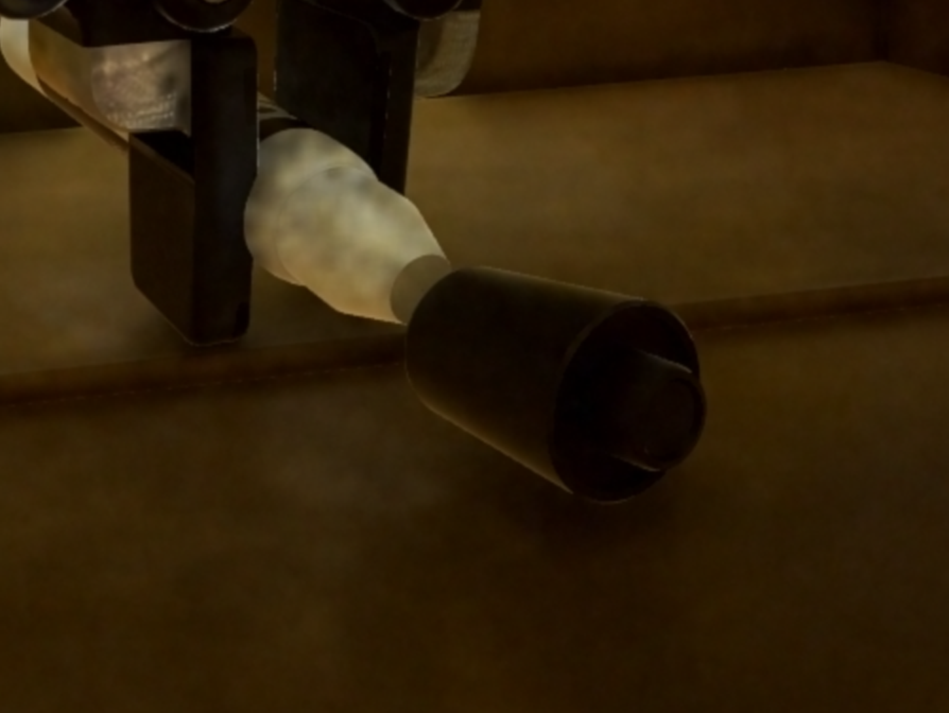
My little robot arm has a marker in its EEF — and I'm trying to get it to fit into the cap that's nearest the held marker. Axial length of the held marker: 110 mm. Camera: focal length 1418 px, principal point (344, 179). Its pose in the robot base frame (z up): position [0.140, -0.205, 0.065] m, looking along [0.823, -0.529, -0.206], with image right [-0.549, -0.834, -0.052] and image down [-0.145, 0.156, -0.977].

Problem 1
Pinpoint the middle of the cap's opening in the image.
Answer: (465, 340)

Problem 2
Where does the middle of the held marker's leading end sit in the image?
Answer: (422, 290)

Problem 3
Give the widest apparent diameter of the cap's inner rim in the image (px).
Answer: 147

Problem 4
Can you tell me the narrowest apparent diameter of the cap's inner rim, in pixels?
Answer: 111

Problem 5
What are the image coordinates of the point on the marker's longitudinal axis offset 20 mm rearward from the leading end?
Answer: (325, 221)

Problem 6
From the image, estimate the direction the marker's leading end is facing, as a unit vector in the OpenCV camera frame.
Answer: [0.51, 0.33, -0.79]

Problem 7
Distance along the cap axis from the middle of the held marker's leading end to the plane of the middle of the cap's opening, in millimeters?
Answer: 8 mm

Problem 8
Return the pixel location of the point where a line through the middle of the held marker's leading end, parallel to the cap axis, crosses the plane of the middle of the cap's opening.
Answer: (469, 306)

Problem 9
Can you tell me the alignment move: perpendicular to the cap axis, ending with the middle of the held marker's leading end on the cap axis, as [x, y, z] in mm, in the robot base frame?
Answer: [0.0, 0.6, -3.4]

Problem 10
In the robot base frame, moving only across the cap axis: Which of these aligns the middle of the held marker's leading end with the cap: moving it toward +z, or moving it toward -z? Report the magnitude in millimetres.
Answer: 3 mm -z

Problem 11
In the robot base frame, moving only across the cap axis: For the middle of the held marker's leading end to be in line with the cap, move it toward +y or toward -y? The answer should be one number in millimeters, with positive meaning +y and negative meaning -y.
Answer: 1

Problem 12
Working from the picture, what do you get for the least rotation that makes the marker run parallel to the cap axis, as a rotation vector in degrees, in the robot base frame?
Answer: [0, 11, 2]

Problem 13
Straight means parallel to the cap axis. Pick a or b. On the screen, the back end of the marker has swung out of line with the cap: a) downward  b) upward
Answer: b

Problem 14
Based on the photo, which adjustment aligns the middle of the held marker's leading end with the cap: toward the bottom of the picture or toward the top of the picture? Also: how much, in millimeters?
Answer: 3 mm down
